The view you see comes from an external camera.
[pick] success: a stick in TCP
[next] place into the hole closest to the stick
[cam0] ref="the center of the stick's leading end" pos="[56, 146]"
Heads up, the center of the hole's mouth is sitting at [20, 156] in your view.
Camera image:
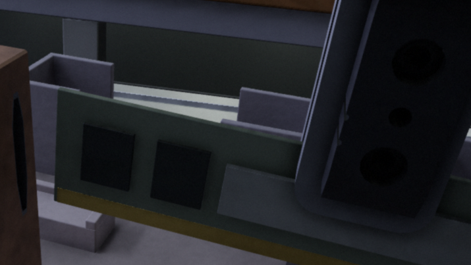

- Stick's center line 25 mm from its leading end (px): [180, 176]
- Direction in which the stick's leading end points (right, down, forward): [-0.96, -0.23, 0.16]
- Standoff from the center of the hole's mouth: 8 mm
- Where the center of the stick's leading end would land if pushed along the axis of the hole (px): [18, 138]
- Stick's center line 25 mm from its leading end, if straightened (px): [178, 173]
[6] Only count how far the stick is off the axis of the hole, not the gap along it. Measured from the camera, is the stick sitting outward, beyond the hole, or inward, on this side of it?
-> Inward
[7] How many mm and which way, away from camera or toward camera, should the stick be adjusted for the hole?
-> 2 mm away from the camera.
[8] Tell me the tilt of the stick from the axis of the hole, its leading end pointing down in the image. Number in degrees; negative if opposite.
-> -1
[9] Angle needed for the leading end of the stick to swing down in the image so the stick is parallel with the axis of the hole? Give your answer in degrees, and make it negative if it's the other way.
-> 1
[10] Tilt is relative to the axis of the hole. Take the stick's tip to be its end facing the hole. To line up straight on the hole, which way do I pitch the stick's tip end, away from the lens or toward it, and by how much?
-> Away from the lens, 6°
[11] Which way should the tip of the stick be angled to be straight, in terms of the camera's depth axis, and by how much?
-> Away from the camera, 6°
